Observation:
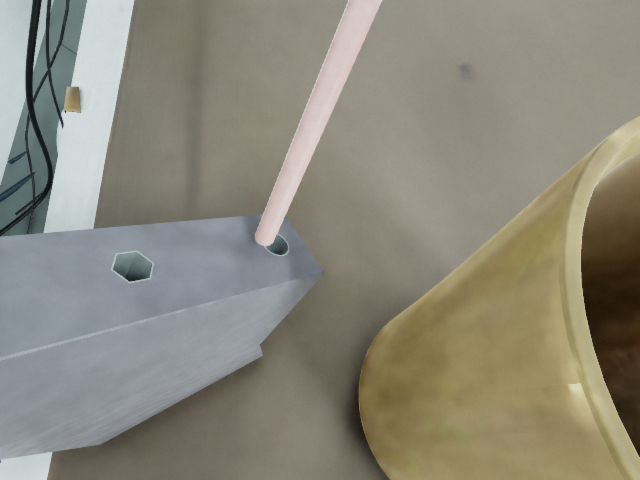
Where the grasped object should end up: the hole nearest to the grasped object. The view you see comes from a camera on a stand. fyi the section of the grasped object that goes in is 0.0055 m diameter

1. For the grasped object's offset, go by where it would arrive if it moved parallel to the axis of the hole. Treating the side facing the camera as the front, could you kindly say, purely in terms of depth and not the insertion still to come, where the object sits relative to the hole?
In front of it
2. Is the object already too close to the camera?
Yes
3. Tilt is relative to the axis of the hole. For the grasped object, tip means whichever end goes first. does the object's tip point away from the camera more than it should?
no
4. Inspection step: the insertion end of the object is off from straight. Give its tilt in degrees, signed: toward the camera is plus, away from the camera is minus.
3.4°
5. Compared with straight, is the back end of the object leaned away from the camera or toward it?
Away from the camera
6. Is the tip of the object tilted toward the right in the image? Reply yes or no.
yes
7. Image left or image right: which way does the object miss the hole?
Image left
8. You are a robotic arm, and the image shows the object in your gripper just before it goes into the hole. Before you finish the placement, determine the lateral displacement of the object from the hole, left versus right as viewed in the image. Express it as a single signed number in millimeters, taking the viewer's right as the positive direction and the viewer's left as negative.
-3.1 mm
